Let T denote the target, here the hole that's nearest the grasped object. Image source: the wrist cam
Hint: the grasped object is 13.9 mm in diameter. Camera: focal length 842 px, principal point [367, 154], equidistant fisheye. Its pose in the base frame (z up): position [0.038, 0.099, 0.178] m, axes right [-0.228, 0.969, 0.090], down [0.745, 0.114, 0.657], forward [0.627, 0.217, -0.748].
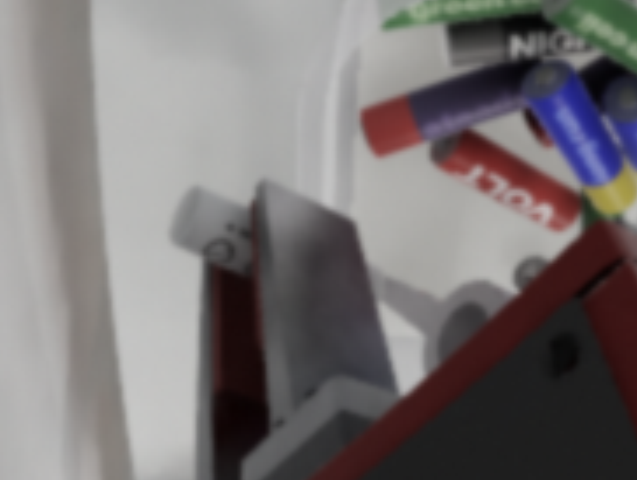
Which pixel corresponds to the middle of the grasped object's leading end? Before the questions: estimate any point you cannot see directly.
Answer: [372, 295]
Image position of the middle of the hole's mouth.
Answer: [462, 337]
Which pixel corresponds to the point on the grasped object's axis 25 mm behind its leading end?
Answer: [283, 257]
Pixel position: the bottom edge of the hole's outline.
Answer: [448, 373]
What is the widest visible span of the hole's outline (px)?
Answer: 76
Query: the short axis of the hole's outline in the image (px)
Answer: 46
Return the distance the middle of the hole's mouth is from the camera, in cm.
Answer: 22.2 cm
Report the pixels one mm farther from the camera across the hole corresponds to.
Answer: 2.3
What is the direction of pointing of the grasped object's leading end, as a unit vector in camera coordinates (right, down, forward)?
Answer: [0.79, 0.41, 0.45]
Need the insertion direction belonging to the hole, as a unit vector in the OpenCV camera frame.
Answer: [0.80, 0.40, 0.45]
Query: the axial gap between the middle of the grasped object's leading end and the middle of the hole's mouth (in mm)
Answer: 33.7
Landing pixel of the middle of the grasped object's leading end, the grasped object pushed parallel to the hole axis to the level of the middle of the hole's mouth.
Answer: [477, 337]
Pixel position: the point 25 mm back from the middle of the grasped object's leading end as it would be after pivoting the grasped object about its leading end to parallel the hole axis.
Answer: [282, 258]
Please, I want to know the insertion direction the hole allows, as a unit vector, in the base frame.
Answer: [0.40, 0.92, 0.00]
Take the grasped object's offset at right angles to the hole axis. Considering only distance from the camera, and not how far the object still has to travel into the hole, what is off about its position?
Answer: It is too close to the camera
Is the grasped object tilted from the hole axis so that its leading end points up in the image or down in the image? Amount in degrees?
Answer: 1° down
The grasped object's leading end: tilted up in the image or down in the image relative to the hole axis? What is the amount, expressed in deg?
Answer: 1° down
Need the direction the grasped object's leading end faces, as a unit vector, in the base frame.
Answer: [0.41, 0.91, 0.01]
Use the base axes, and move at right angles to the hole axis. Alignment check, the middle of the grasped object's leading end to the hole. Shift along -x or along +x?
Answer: +x
